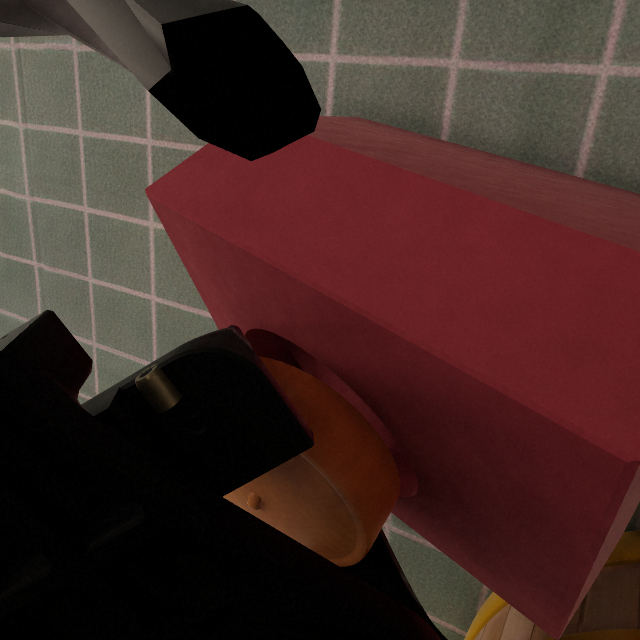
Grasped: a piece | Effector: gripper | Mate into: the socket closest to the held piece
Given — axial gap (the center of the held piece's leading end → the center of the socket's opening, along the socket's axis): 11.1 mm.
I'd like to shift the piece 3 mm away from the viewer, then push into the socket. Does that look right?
No. Swing the piece's tail end 6 degrees to the left and 16 degrees away from the viewer, pivoting on its leading end. Then make that move, and push it straight in.
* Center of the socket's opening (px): (325, 415)
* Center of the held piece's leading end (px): (300, 440)
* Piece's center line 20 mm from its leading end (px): (259, 495)
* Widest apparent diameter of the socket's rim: 233 px
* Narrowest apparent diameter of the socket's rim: 62 px
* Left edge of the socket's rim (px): (244, 336)
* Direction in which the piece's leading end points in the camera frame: [0.52, -0.59, 0.62]
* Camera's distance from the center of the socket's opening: 17.2 cm
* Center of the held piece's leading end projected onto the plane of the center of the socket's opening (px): (326, 412)
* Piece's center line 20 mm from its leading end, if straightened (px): (250, 494)
